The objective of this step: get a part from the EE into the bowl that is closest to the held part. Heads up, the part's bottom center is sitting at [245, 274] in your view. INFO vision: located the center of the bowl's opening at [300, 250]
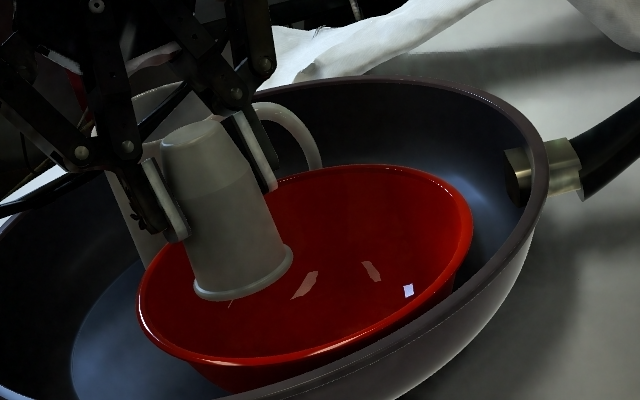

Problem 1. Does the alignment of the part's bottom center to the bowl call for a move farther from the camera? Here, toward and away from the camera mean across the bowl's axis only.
Yes
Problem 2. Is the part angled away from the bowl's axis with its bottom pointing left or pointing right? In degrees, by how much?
Right, 1.6°
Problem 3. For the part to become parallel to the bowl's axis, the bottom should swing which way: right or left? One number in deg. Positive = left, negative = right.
1.6
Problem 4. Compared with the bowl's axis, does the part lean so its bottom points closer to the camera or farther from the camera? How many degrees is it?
Closer, 6.5°
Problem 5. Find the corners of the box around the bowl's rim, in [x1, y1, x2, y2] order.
[144, 167, 461, 356]
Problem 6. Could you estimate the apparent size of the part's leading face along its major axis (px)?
104 px
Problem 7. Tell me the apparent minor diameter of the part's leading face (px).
42 px
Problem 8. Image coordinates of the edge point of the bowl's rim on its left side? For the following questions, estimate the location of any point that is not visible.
[144, 304]
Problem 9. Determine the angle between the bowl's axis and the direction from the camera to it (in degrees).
59.5°
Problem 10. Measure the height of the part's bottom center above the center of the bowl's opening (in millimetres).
9.3 mm
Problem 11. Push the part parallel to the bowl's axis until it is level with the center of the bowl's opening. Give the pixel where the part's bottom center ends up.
[251, 291]
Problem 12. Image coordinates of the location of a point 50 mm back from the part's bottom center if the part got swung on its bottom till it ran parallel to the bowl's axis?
[210, 179]
